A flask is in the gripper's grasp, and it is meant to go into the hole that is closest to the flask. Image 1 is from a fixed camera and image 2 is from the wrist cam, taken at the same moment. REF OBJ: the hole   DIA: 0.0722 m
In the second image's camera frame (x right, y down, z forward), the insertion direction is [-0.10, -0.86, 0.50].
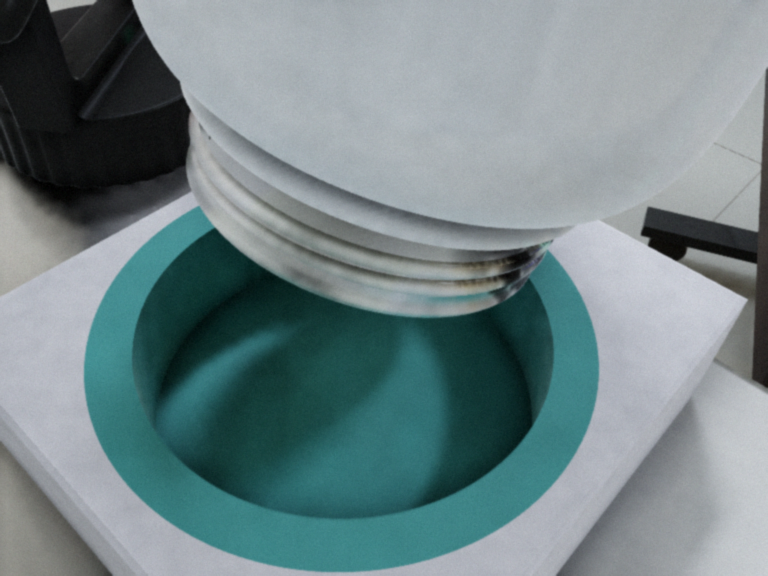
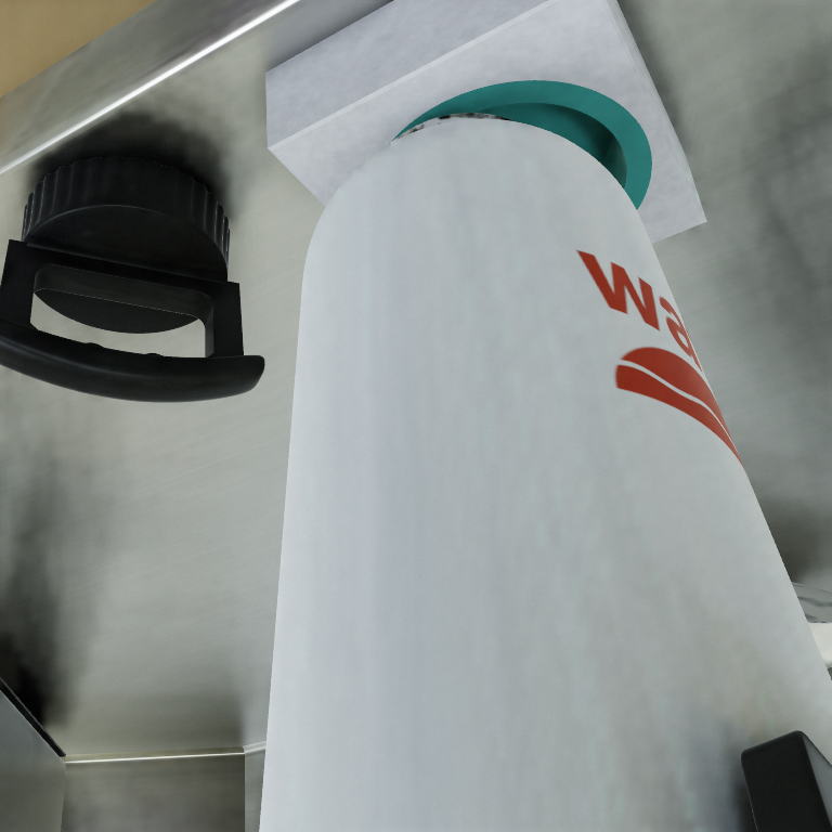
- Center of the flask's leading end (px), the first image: (366, 199)
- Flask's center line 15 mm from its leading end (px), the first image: (392, 125)
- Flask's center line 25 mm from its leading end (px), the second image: (471, 261)
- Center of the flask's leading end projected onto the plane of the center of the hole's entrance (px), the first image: (365, 254)
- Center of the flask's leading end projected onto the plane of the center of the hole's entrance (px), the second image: (458, 179)
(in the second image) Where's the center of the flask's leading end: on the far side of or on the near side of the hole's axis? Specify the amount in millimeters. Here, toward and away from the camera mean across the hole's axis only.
11 mm to the near side
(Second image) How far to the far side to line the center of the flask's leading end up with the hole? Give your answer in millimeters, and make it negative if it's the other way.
+11
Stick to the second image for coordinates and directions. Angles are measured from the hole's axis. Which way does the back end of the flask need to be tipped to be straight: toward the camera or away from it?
The back end needs to be tipped away from the camera.
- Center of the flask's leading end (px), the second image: (464, 213)
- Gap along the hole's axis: 14 mm
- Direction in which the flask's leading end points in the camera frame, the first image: [-0.30, 0.75, 0.59]
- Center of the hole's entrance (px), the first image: (345, 324)
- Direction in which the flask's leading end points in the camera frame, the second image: [-0.04, -0.67, 0.74]
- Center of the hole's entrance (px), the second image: (508, 195)
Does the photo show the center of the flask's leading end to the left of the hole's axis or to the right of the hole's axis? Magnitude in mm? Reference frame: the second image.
14 mm left
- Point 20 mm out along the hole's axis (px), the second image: (518, 245)
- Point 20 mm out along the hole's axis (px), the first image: (345, 239)
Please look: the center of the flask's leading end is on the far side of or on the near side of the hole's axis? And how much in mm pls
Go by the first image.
18 mm to the far side
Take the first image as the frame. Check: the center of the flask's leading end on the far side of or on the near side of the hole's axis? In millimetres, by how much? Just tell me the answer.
18 mm to the far side
